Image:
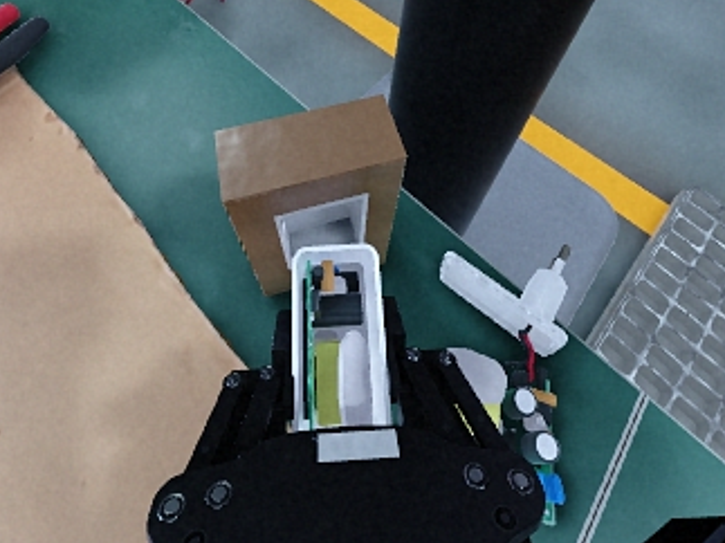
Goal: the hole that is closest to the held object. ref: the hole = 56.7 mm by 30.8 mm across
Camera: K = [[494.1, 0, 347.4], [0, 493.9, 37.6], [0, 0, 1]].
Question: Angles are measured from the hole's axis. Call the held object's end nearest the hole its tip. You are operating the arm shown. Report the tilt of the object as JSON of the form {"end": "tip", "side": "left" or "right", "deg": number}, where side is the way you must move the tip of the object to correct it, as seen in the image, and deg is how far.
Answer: {"end": "tip", "side": "left", "deg": 12}
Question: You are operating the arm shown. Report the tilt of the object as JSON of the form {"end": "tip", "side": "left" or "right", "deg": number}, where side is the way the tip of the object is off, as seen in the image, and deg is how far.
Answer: {"end": "tip", "side": "right", "deg": 12}
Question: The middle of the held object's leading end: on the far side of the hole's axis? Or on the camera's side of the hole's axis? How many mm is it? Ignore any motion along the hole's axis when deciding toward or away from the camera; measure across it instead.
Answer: Can't tell exactly from this view: somewhere between 4 mm to the camera's side and 8 mm to the far side. A closer look or another angle would help.
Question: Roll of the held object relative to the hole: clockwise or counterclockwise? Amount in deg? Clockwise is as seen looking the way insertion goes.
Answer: 0 degrees
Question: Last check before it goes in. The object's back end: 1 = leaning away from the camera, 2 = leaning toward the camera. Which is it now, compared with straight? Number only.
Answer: 1
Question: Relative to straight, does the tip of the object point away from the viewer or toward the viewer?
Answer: toward
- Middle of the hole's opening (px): (324, 235)
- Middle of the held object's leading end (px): (334, 253)
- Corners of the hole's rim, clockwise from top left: (280, 219), (363, 198), (359, 248), (292, 266)
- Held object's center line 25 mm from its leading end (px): (337, 325)
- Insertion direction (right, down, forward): [-0.26, -0.73, 0.63]
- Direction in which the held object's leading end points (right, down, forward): [-0.06, -0.87, 0.48]
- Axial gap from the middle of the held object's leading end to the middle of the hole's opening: 8 mm
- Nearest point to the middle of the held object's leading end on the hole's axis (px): (329, 254)
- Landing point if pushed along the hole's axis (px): (329, 234)
